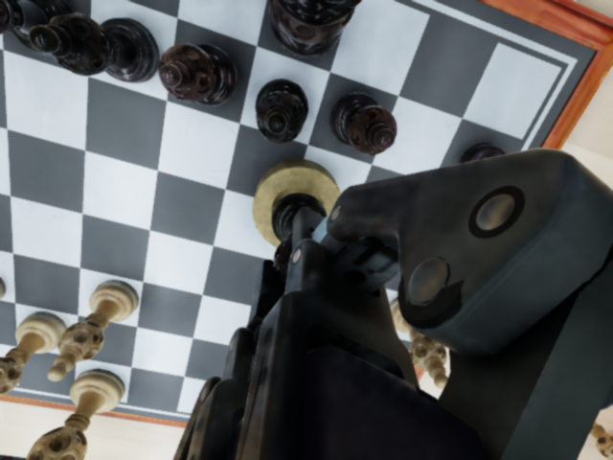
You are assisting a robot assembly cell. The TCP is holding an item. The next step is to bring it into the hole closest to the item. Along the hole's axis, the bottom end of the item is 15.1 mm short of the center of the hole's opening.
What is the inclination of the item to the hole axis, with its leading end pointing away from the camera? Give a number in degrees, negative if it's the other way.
-1

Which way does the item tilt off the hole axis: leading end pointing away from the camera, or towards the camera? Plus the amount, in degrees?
towards, 1°

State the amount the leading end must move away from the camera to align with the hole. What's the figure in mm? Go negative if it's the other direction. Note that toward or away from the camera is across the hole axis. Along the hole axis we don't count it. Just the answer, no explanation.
+3

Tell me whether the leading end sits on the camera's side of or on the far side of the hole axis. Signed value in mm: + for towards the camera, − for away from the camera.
+3
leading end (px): (299, 218)
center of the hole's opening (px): (298, 212)
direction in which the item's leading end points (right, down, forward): [-0.03, -0.42, 0.91]
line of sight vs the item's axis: 23°
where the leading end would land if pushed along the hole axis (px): (298, 208)
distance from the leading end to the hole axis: 3 mm
